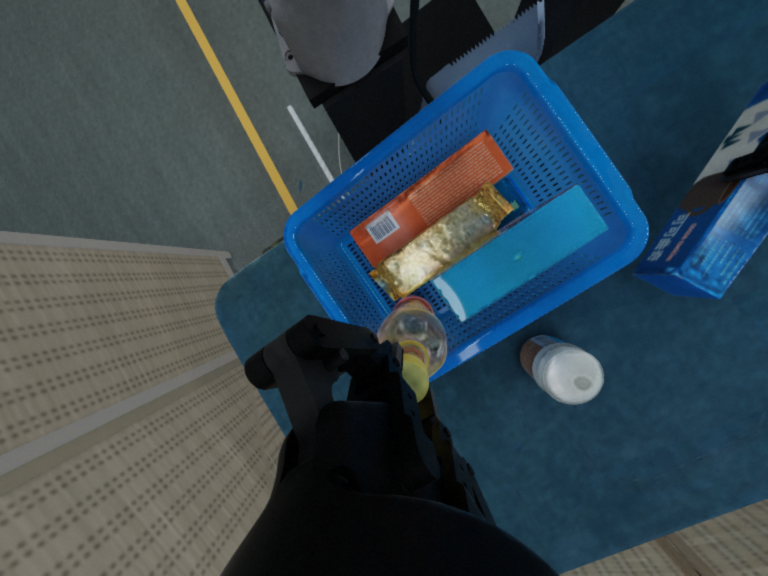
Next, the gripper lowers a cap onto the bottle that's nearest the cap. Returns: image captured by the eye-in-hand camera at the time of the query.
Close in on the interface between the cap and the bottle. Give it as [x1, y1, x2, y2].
[340, 320, 440, 420]
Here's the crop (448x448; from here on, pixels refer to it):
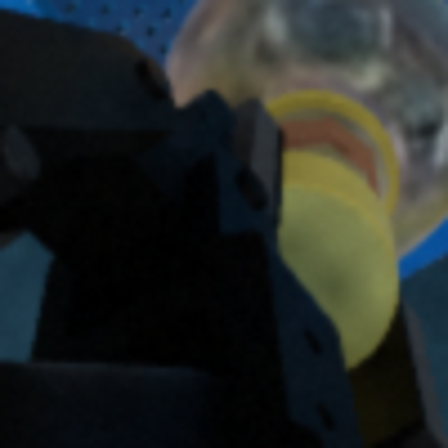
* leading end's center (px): (295, 242)
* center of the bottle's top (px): (312, 203)
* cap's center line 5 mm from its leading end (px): (294, 257)
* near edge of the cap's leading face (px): (303, 149)
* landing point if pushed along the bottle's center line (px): (300, 192)
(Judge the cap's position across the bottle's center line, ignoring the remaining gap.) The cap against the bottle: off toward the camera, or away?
toward the camera
